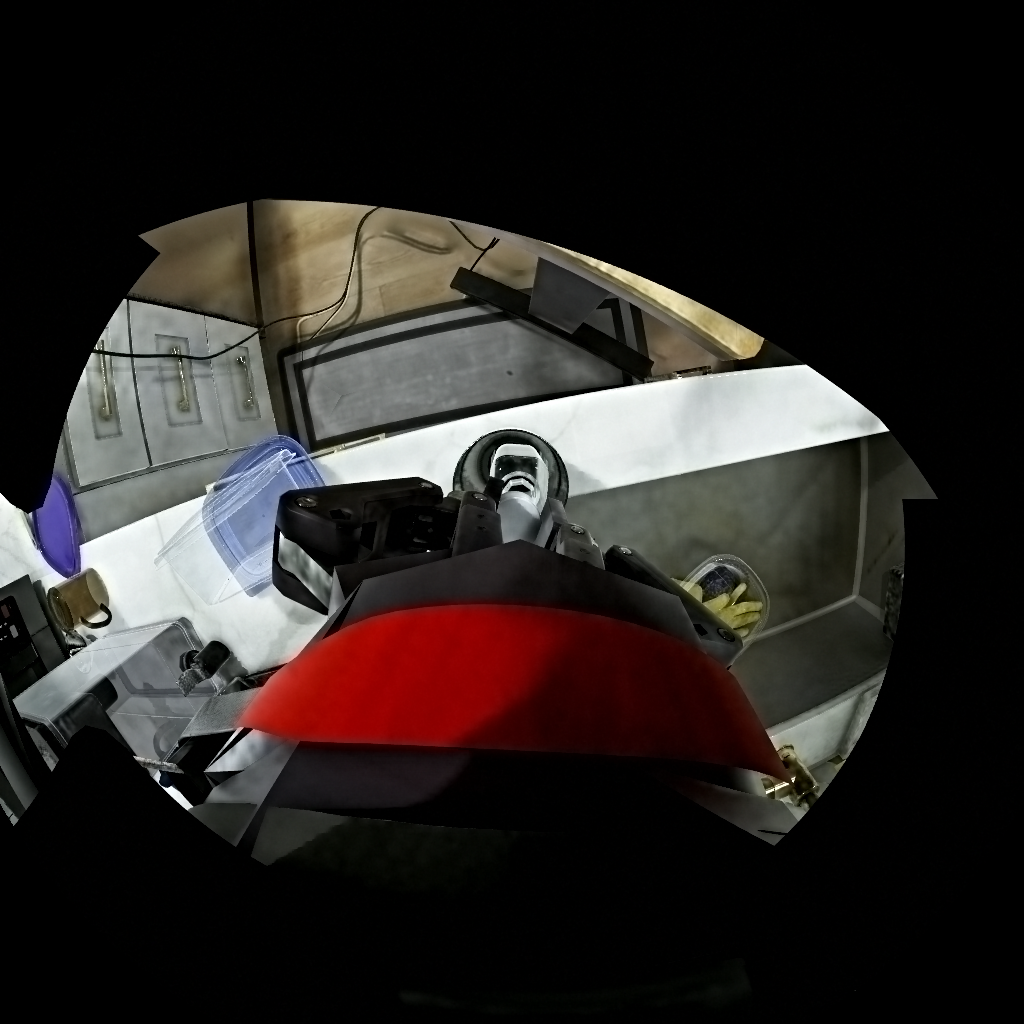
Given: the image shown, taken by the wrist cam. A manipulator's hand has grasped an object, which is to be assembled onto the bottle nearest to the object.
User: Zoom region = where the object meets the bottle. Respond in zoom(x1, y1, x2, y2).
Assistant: zoom(440, 470, 540, 570)
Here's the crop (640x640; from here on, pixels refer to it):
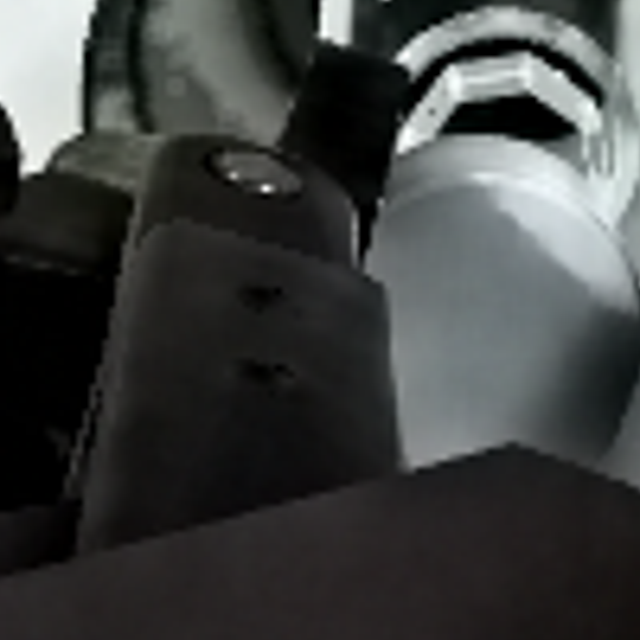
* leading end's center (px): (474, 287)
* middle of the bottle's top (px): (506, 180)
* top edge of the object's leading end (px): (474, 132)
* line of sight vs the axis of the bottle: 13°
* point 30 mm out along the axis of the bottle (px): (516, 271)
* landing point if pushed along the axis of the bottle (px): (470, 209)
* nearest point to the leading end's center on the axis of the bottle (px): (514, 254)
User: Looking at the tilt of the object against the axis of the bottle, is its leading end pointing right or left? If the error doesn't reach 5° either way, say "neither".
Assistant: neither
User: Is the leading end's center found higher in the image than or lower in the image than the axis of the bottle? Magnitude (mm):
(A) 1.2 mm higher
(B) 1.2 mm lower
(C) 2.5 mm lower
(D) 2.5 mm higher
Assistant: C
